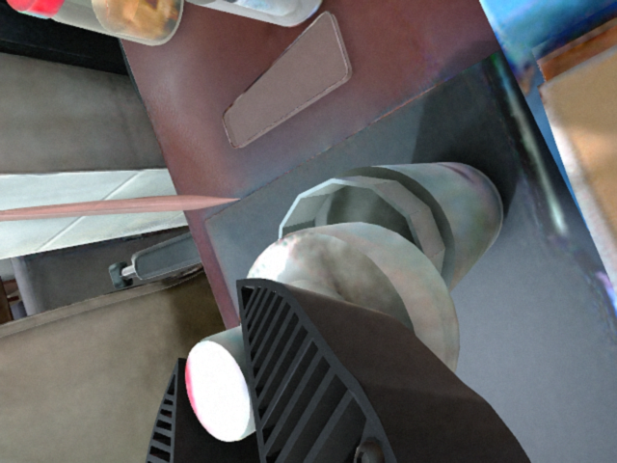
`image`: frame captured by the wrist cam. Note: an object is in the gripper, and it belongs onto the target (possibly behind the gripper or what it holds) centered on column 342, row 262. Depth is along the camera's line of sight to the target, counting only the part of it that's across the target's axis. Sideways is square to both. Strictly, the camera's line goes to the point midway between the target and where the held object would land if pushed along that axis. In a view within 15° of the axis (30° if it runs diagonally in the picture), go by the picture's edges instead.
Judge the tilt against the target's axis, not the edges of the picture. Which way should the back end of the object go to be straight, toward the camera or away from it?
Toward the camera, by 1.6°.
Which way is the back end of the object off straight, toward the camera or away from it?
Away from the camera, by 1.6°.
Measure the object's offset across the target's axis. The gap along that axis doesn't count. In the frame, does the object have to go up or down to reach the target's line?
It has to go up in the frame.
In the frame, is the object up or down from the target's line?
It's down from the line in the frame.
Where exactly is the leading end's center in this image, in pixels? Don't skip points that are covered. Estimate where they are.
[358, 321]
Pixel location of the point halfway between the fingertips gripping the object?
[256, 331]
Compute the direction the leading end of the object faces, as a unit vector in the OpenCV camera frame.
[0.62, -0.07, 0.78]
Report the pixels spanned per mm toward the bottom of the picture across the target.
3.1
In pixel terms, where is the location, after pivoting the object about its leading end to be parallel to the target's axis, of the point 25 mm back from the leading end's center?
[315, 355]
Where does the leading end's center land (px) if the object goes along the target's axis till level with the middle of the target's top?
[367, 314]
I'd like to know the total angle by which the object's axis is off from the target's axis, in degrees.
6.9
